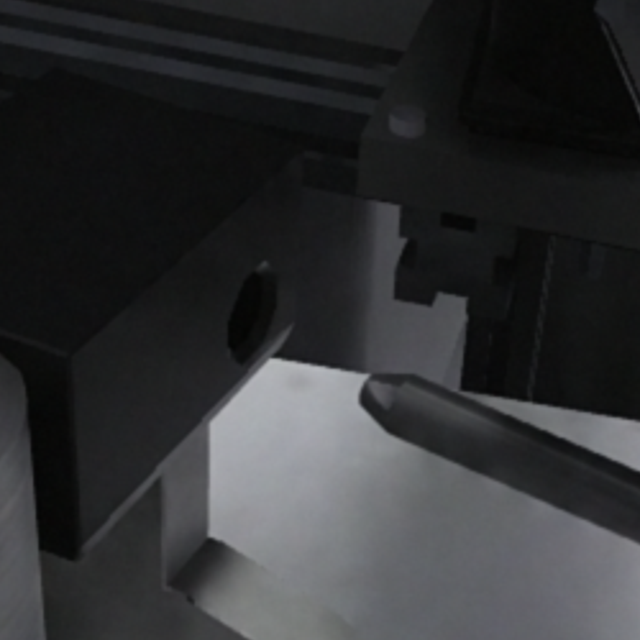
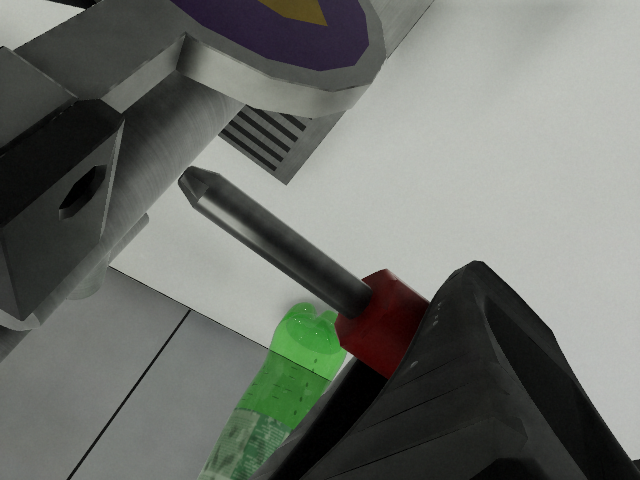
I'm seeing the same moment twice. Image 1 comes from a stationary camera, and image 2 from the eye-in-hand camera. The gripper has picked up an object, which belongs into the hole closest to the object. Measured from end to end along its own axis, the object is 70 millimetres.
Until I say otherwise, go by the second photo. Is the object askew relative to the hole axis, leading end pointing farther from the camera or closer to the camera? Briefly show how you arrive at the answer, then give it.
If it were straight, the object would be seen about 81° from end-on
It's seen about 86° from end-on
Its back end leans 86 - 81 = 5° farther from the camera, so its leading end points closer to the camera
=> Closer
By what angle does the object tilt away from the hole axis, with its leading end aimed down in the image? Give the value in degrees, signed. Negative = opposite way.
-1
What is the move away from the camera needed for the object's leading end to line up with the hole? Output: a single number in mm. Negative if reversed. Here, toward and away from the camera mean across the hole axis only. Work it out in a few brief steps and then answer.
The second photo: leading end at (183, 173), hole at (81, 190)
The first photo: leading end at (365, 388), hole at (249, 312)
Let g be the gap along the axis, d the offset away from the second photo's camera, and s the offset downward in the second photo
s ≈ -10.0 mm
In the second photo it looks 8.7 mm out along the axis: 0.96 g + 0.29 d + 0.02 s = 8.7
In the first photo it looks 3.3 mm across the axis (down is positive): 0.93 d - 0.37 s = 3.3
Solving: g = 9.4 mm, d = -0.4 mm
=> +0.4
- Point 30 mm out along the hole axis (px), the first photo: (559, 417)
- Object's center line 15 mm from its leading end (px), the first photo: (506, 450)
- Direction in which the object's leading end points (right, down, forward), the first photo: [-0.90, -0.39, 0.19]
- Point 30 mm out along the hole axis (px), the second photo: (260, 309)
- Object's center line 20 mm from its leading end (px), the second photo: (292, 253)
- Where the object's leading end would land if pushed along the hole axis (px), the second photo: (125, 132)
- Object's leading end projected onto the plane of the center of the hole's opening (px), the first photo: (275, 358)
